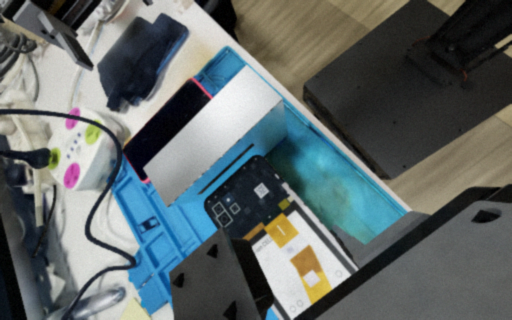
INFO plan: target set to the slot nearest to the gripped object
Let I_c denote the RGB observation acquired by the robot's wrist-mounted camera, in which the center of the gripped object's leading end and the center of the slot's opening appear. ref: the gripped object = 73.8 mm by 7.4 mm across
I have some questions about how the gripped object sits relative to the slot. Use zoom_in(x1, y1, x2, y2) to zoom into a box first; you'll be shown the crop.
zoom_in(120, 60, 380, 320)
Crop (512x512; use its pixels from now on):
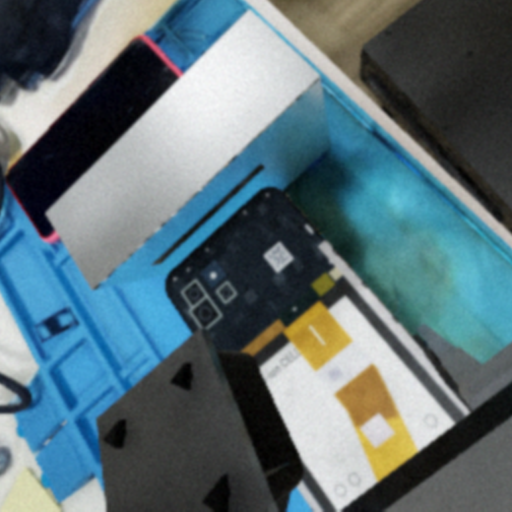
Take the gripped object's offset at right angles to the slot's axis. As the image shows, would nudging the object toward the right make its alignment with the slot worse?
No
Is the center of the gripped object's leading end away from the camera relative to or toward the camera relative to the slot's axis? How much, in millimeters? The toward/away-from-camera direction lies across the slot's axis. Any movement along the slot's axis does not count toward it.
Can't tell exactly from this view: somewhere between 14.0 mm toward and 1.0 mm toward. I'd look again from closer, or from another side.
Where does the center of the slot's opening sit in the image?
(208, 216)
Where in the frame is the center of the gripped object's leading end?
(216, 232)
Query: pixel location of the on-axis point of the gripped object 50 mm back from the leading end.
(283, 319)
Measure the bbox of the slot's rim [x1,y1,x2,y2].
[150, 163, 265, 265]
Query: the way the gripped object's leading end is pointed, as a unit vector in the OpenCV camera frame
[-0.63, -0.73, 0.25]
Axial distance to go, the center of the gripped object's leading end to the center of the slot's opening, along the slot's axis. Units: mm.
10.5 mm
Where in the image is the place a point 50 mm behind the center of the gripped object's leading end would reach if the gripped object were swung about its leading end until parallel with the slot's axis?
(283, 319)
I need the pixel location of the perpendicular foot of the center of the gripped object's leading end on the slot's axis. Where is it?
(220, 232)
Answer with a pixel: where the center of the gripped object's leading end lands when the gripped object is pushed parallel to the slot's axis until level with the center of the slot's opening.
(203, 215)
